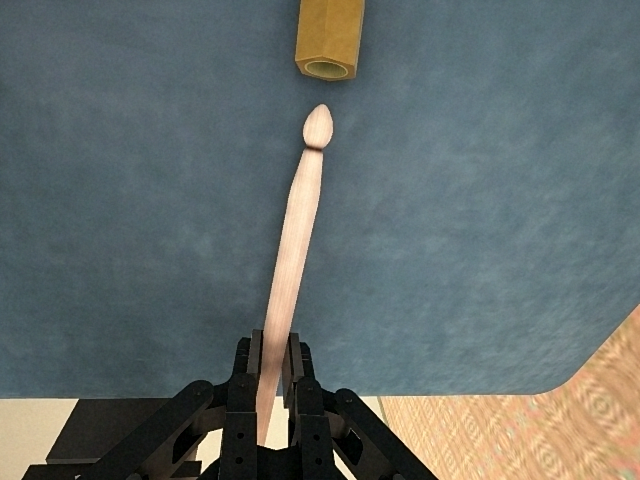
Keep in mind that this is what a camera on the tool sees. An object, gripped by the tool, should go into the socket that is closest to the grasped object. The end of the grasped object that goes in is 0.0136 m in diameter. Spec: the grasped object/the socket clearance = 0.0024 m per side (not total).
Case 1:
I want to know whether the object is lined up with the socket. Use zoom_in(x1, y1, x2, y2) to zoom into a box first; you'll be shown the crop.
zoom_in(200, 0, 440, 240)
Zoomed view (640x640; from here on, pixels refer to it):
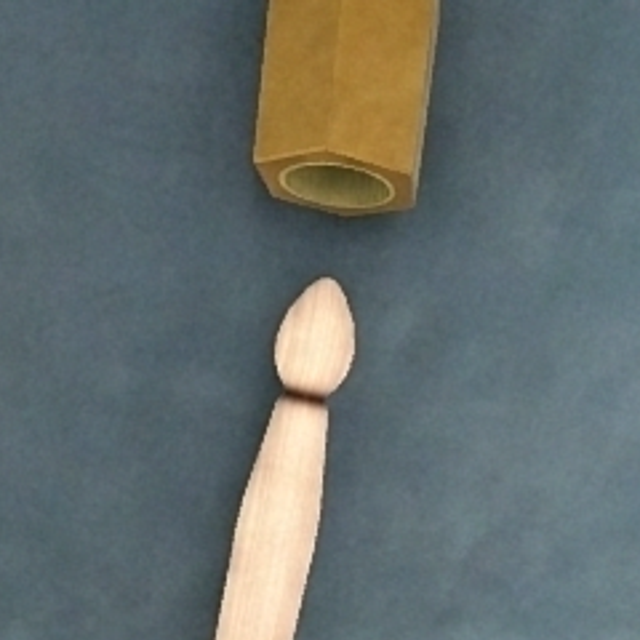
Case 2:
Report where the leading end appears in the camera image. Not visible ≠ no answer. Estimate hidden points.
(329, 277)
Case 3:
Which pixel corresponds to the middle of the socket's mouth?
(337, 186)
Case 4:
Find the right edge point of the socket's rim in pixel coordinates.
(389, 193)
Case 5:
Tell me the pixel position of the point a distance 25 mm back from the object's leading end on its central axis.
(299, 425)
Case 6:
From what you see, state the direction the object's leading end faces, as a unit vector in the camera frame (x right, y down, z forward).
[0.21, -0.92, -0.33]
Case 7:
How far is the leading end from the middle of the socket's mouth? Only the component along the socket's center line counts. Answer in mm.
16.9 mm
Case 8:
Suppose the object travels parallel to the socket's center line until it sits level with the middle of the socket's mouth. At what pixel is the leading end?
(341, 170)
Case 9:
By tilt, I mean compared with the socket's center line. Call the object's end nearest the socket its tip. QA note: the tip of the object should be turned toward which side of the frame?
Left
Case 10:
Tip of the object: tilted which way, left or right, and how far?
5.0° to the right
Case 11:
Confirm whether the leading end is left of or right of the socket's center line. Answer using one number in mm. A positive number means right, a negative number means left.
0.5
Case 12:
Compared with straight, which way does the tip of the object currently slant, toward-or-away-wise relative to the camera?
Toward the camera
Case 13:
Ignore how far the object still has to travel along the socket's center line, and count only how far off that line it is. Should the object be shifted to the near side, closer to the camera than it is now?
No
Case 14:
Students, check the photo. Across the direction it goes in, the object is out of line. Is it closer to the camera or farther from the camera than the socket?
Closer
